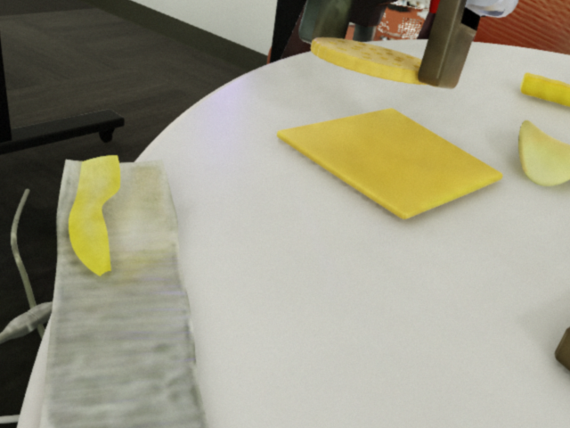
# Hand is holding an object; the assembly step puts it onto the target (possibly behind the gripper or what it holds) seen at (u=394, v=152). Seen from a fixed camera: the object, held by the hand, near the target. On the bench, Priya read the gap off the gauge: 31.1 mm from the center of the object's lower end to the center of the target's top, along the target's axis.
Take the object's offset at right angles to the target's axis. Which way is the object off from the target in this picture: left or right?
left
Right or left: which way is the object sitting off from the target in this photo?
left
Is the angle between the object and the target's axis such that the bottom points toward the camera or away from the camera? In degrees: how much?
toward, 8 degrees
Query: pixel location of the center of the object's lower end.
[375, 65]
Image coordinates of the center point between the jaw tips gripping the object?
[375, 68]
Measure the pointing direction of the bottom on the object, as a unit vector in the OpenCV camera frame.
[-0.24, 0.92, 0.31]
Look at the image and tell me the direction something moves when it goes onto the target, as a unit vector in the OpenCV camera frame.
[-0.23, 0.86, 0.45]
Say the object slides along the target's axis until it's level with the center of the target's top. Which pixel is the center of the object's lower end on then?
[358, 141]
